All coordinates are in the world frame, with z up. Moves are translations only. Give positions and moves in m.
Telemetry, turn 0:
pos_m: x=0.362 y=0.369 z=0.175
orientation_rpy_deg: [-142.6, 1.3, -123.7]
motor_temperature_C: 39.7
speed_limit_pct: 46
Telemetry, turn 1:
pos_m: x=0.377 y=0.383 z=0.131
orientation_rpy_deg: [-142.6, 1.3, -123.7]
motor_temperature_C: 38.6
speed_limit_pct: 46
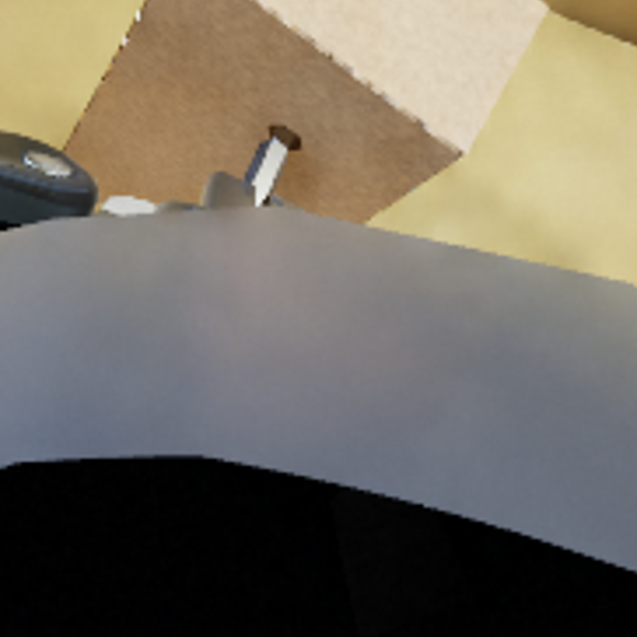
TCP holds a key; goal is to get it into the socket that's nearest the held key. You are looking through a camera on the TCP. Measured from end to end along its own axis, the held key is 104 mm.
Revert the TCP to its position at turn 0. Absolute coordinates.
x=0.362 y=0.369 z=0.175
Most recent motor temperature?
38.6 C
